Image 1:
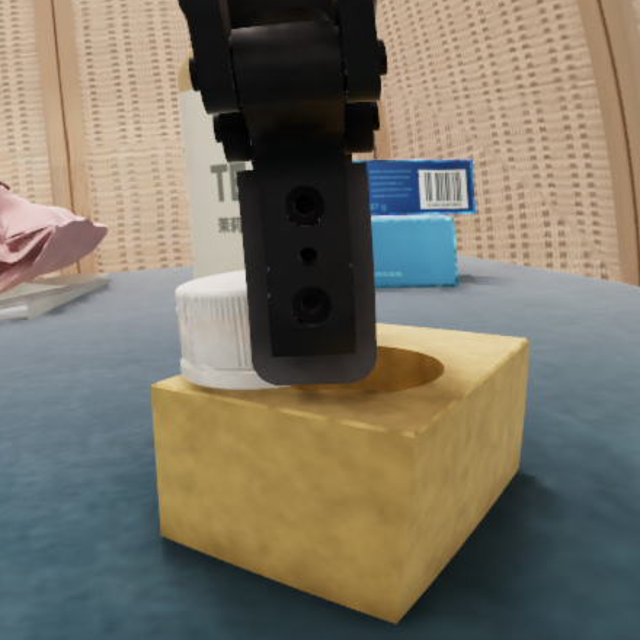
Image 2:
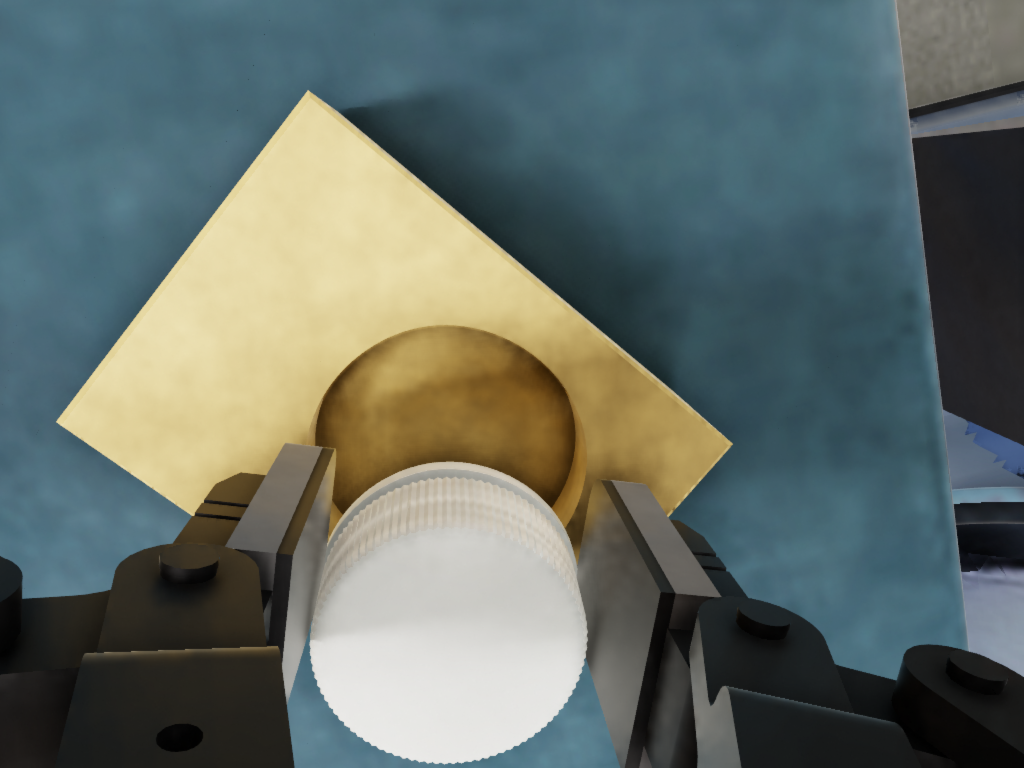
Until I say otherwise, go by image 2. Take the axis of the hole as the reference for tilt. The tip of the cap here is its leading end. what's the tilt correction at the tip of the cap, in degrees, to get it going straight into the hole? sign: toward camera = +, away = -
-4°
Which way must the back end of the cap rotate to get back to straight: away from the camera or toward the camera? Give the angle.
Toward the camera, 4°
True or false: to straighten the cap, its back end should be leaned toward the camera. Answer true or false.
true
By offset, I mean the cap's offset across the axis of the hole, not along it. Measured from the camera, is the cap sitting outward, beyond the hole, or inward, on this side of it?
Outward
